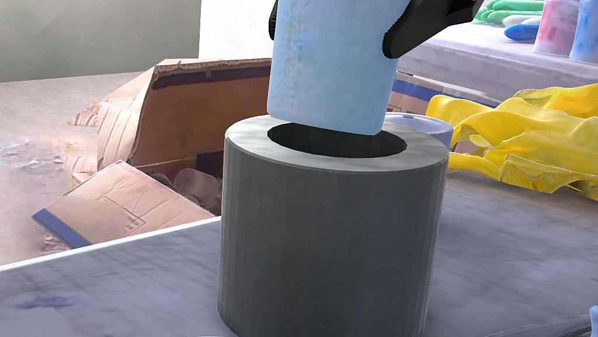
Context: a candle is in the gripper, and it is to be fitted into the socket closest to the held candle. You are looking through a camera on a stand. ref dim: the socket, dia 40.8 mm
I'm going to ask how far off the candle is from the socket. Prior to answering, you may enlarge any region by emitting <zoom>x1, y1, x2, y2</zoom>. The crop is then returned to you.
<zoom>140, 0, 470, 330</zoom>
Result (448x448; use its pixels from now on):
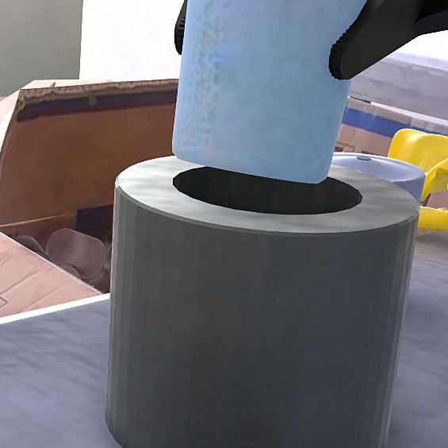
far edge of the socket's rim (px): (268, 165)
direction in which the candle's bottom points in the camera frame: [-0.17, 0.98, 0.11]
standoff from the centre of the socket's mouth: 4 mm
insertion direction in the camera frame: [-0.07, 0.95, 0.29]
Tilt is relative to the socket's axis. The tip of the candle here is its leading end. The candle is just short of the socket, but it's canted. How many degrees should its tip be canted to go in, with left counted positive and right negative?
-5°
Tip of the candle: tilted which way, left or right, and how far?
5° to the left
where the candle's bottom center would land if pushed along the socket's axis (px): (246, 188)
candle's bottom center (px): (247, 170)
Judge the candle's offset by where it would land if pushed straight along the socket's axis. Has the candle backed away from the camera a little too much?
No
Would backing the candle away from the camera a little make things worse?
No
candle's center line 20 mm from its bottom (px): (264, 76)
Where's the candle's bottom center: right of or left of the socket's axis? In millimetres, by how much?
4 mm left
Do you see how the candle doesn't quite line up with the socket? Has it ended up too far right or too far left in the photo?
It's ended up too far left.
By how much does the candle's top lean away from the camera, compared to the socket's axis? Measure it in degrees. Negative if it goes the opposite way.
11
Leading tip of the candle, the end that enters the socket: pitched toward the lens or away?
Toward the lens
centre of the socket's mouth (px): (267, 187)
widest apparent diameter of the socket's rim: 191 px
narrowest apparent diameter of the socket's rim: 48 px
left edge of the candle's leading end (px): (170, 156)
